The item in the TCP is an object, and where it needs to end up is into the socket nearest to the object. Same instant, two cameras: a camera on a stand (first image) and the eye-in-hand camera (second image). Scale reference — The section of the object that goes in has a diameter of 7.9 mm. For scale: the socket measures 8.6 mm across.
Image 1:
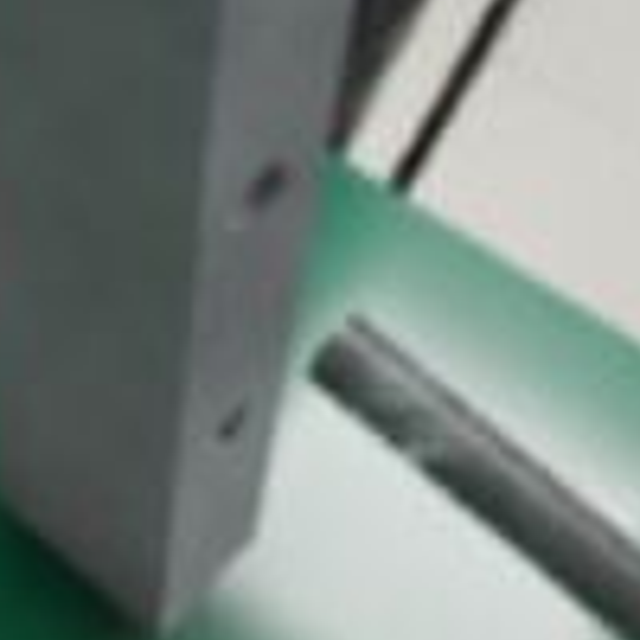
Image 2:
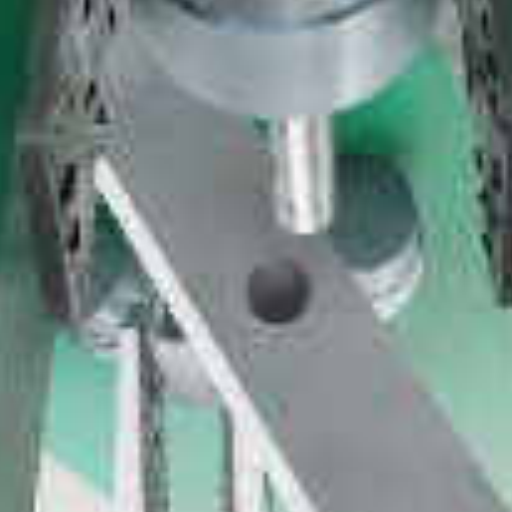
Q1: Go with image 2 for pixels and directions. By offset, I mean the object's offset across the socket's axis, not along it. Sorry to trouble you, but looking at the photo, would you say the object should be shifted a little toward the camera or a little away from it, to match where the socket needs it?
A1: toward

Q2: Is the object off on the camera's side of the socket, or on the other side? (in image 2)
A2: the other side

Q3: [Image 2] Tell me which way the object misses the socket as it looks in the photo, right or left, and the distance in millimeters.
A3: Right, 5.0 millimeters
